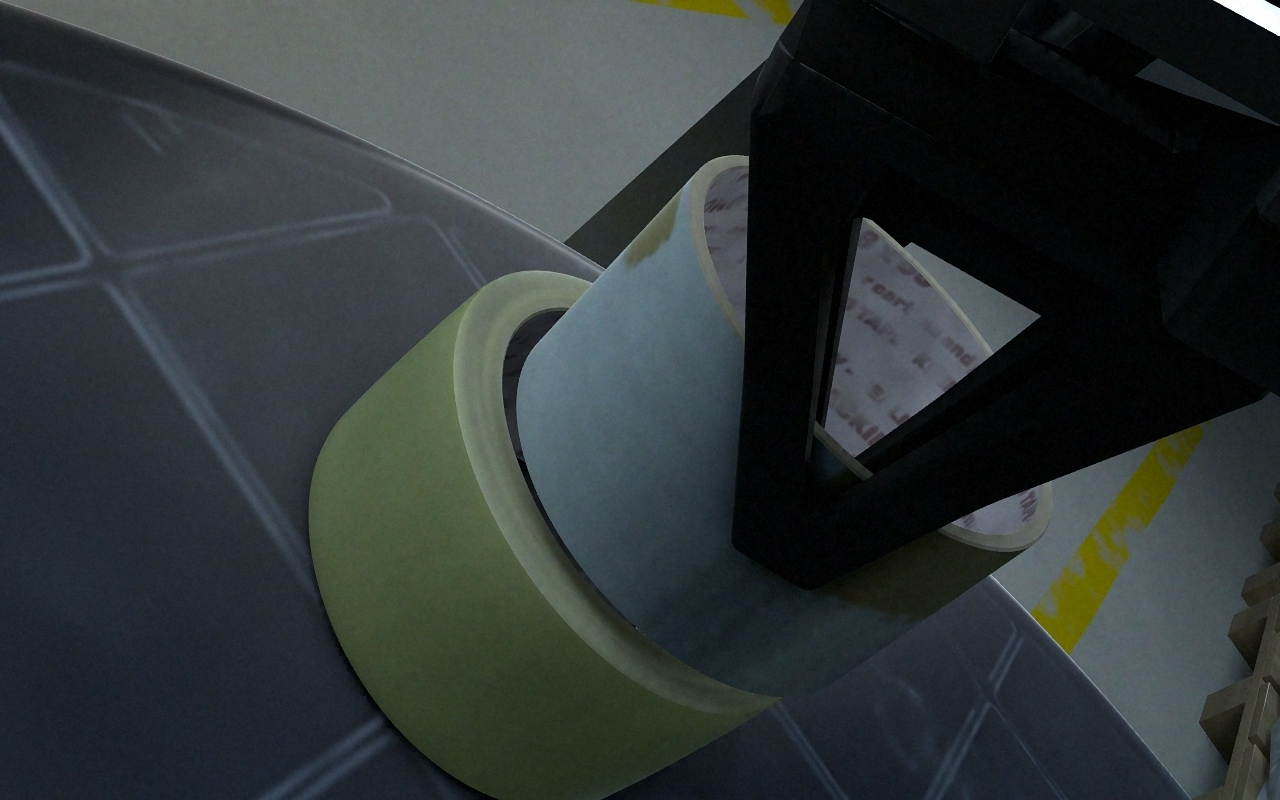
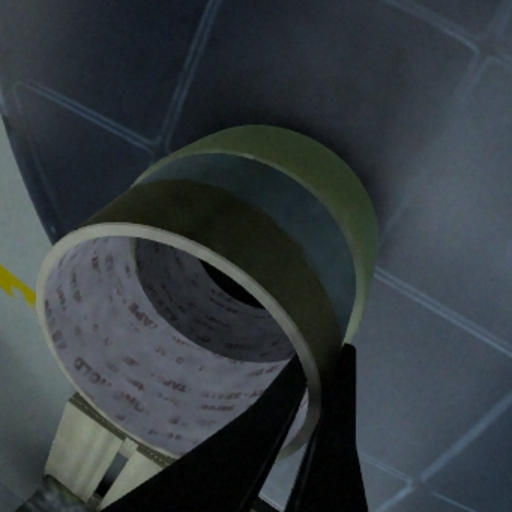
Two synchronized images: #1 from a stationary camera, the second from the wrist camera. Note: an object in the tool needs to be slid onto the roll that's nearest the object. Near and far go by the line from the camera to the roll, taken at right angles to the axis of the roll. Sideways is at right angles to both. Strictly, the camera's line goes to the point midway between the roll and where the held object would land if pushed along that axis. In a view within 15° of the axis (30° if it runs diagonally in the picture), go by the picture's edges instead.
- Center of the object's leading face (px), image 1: (699, 495)
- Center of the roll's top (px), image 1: (656, 474)
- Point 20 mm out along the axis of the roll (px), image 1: (730, 421)
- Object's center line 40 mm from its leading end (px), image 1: (845, 369)
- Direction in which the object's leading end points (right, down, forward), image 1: [-0.61, 0.59, 0.52]
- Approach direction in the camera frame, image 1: [-0.68, 0.52, 0.51]
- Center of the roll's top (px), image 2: (226, 283)
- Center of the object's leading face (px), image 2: (230, 273)
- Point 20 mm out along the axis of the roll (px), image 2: (204, 312)
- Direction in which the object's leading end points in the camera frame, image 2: [0.38, -0.45, 0.81]
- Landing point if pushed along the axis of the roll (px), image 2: (235, 266)
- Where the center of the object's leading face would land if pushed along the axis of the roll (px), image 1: (680, 509)
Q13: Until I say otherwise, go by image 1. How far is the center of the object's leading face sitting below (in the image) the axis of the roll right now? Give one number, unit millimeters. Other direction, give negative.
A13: 8
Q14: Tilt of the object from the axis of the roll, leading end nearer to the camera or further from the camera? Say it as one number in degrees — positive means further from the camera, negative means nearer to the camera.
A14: 1
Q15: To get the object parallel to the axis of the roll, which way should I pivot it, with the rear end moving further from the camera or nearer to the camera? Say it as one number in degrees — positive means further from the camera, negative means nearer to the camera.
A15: 1
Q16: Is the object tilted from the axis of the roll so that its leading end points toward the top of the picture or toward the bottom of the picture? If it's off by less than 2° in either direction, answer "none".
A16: Down
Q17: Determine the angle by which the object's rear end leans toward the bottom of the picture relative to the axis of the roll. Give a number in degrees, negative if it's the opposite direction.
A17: -5
